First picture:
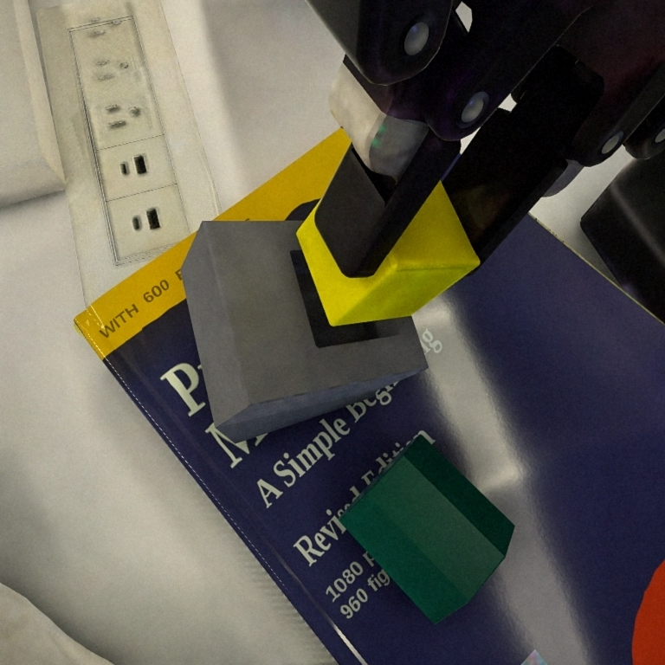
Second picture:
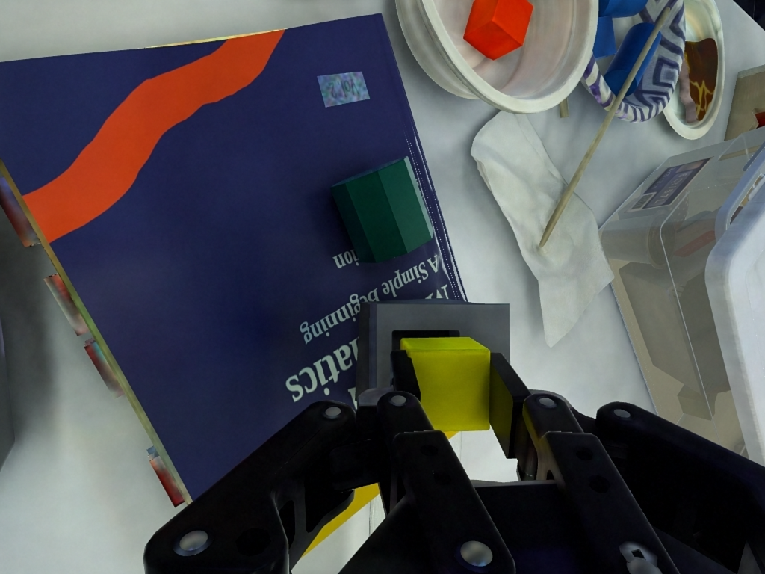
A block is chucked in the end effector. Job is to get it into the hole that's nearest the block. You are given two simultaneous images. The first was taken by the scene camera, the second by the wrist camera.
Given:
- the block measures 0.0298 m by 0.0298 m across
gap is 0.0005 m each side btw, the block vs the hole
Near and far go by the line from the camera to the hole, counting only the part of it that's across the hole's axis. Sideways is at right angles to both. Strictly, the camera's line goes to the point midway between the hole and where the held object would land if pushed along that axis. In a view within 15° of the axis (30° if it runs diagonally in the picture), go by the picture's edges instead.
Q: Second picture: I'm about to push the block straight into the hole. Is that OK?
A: Not yet. Tilt the block's tail end 4° right and 5° up in the image, pivoting on its leading end. Move the block 2 mm left and 2 mm up in the image. Then guide it straight in.
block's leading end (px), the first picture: [354, 276]
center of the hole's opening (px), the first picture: [346, 293]
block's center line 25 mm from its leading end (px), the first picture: [406, 224]
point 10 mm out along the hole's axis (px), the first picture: [363, 280]
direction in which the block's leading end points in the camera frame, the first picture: [-0.48, 0.42, 0.77]
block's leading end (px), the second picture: [435, 372]
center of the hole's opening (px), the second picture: [426, 365]
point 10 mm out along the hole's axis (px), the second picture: [431, 368]
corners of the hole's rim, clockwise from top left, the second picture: [391, 330], [459, 330], [460, 399], [391, 401]
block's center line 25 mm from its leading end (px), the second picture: [447, 387]
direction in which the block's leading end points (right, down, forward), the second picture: [-0.05, -0.04, 1.00]
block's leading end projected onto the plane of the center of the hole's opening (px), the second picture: [430, 369]
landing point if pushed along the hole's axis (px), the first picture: [339, 288]
